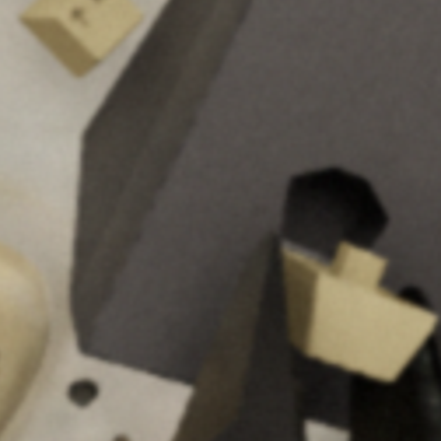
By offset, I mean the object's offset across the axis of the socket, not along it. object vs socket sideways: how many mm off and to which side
8 mm, left
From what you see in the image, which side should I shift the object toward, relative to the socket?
The right
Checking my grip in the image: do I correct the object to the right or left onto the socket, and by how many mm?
Right, 8 mm
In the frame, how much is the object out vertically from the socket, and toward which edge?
6 mm, toward the bottom edge
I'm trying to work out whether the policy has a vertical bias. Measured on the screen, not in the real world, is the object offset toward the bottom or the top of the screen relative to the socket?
Bottom
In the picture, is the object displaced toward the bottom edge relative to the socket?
Yes
